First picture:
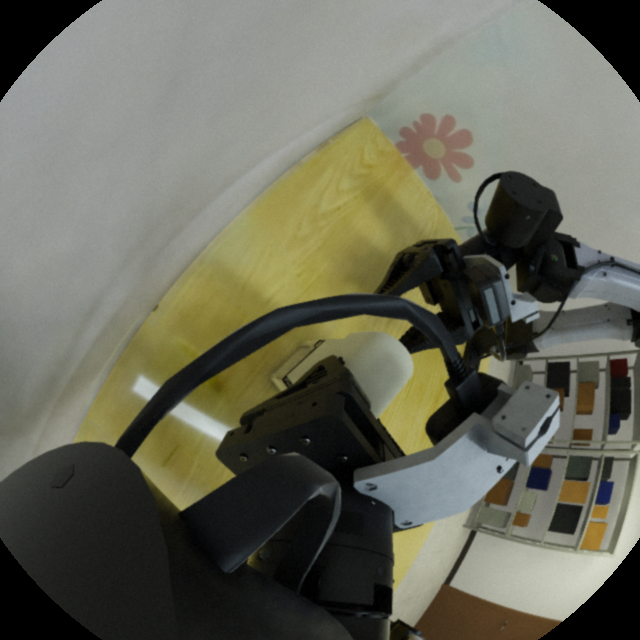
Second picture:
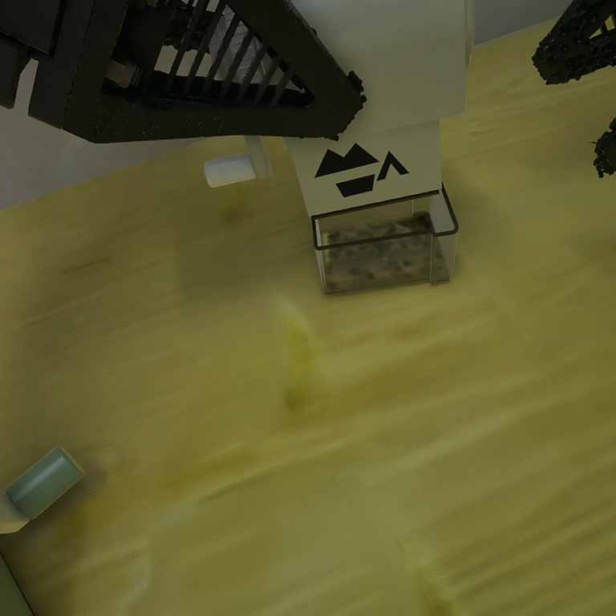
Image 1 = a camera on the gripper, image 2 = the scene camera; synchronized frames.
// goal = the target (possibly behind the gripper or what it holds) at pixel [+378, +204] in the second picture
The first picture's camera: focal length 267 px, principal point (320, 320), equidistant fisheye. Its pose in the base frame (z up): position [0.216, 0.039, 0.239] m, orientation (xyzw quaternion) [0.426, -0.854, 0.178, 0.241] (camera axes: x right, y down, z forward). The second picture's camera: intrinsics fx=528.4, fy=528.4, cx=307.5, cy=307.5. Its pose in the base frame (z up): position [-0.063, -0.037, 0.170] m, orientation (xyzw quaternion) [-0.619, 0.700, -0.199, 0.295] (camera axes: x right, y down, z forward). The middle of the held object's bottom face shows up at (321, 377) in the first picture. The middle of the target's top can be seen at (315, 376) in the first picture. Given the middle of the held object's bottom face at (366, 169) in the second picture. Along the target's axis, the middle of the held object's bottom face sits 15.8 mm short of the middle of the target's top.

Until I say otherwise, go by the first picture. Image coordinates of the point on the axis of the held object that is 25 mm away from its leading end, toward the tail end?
(337, 380)

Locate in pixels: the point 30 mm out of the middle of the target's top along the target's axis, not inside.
(335, 379)

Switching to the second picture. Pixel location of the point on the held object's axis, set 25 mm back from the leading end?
(357, 111)

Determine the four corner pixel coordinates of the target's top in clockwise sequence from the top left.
(307, 182), (435, 160), (462, 230), (314, 254)

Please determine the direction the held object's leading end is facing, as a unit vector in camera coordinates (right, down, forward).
[0.21, 0.64, 0.73]

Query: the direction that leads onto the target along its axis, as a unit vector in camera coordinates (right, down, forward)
[0.17, 0.64, 0.75]

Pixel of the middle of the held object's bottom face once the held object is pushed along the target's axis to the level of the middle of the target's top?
(369, 201)

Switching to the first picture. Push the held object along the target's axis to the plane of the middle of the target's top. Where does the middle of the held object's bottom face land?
(311, 376)

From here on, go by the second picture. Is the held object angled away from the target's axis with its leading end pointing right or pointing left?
Right

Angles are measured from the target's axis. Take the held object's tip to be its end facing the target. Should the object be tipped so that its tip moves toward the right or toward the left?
Its tip should move toward the left.

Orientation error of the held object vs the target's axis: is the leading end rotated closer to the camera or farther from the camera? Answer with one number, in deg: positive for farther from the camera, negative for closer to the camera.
0

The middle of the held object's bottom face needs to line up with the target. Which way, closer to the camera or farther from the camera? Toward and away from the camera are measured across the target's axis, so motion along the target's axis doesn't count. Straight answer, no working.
Closer

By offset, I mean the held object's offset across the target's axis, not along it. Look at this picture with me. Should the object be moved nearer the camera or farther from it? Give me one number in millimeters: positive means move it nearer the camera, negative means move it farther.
+2.9 mm
